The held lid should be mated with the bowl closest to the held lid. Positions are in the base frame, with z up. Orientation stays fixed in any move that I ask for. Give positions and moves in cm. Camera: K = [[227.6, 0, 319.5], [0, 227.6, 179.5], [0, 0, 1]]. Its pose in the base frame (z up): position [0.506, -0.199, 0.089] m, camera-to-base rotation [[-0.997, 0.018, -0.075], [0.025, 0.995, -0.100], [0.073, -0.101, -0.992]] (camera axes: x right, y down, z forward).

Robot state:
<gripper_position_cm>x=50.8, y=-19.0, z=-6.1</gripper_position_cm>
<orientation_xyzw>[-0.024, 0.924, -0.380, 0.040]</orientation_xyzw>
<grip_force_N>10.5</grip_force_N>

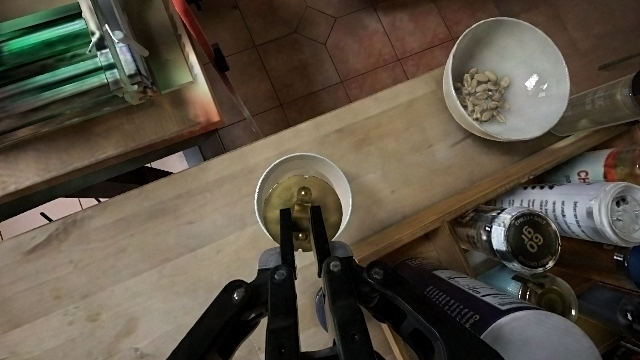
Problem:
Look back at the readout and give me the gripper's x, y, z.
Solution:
x=50.8, y=-19.0, z=-6.1
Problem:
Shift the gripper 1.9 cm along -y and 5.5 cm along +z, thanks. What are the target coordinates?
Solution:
x=50.8, y=-20.9, z=-0.6
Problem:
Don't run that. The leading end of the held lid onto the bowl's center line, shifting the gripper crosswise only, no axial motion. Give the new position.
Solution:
x=50.7, y=-20.0, z=-6.1
